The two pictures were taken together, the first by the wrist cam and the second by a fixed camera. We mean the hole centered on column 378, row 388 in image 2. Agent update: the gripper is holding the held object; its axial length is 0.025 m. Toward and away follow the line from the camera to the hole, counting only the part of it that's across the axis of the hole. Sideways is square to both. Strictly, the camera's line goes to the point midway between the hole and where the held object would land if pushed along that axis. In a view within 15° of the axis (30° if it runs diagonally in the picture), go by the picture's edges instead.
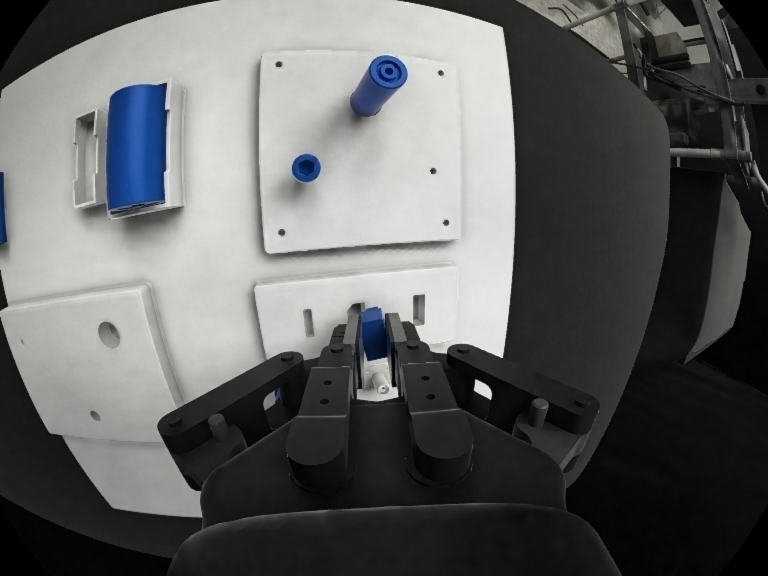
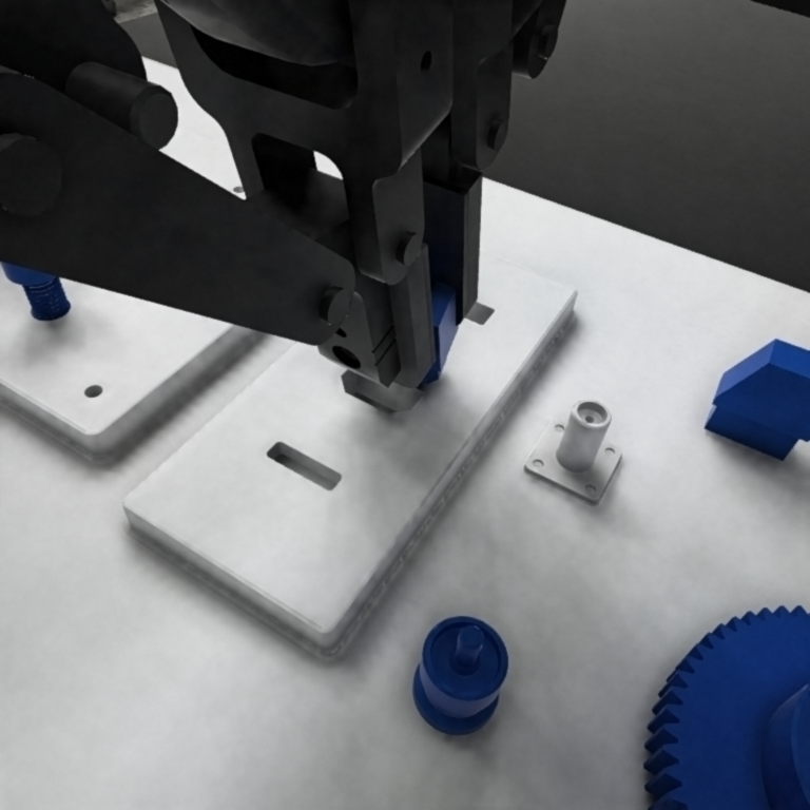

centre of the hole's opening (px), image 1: (356, 319)
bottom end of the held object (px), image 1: (373, 321)
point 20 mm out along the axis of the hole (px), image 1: (364, 333)
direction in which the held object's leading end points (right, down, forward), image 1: [-0.05, -0.27, 0.96]
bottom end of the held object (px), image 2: (407, 363)
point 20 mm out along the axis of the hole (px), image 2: (381, 321)
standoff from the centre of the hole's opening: 1.5 mm
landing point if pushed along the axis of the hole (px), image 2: (407, 368)
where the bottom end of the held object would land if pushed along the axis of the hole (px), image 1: (373, 320)

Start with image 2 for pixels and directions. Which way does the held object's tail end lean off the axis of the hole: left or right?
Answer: left

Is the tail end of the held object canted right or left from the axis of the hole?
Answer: left

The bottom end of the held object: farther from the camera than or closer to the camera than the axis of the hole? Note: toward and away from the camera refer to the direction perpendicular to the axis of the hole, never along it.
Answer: farther

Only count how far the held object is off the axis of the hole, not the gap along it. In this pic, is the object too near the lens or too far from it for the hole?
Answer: Too far

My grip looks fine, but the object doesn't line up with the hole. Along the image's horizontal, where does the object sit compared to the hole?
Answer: To the right of it.

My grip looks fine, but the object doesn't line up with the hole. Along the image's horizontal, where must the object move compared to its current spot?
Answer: To the left of it.

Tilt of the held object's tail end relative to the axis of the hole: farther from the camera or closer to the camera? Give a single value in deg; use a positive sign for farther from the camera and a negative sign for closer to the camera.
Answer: -11.5

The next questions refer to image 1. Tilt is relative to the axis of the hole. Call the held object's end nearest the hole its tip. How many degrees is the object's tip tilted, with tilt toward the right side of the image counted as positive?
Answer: 11.8°

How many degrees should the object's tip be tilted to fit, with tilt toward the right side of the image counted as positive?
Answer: -11.8°
